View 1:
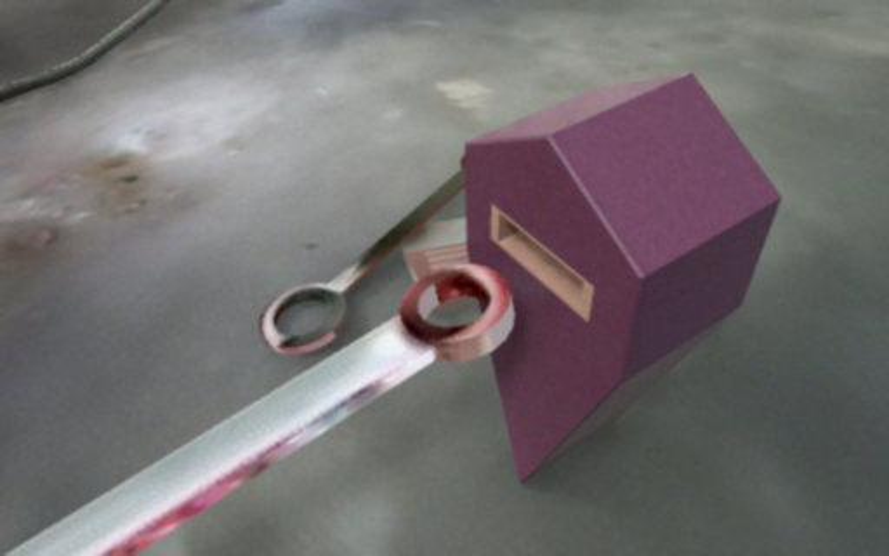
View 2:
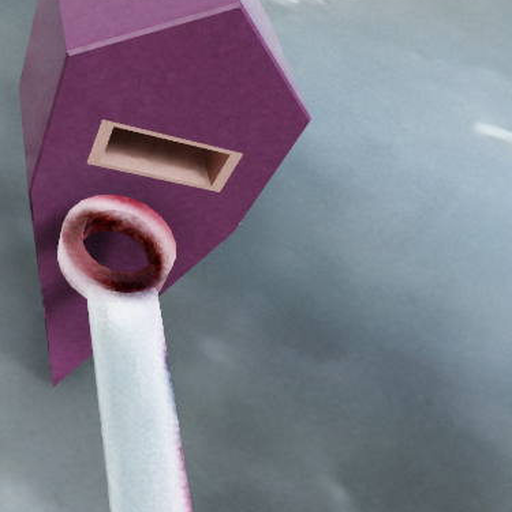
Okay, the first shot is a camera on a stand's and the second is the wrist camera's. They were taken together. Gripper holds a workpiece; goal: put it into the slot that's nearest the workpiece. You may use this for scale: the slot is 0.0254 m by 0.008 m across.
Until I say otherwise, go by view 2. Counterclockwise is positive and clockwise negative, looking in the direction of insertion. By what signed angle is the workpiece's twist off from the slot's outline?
+8°
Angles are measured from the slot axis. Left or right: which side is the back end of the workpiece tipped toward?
Left
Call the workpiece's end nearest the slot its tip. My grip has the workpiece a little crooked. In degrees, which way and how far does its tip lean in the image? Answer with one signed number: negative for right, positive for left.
-2°
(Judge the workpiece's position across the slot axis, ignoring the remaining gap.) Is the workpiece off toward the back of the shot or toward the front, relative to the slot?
Toward the back
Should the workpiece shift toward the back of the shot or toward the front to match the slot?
Toward the front
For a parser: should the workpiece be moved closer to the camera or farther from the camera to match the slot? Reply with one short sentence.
It should be moved closer to the camera.
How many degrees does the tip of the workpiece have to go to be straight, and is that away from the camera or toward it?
5°, away from the camera
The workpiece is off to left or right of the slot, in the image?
Left
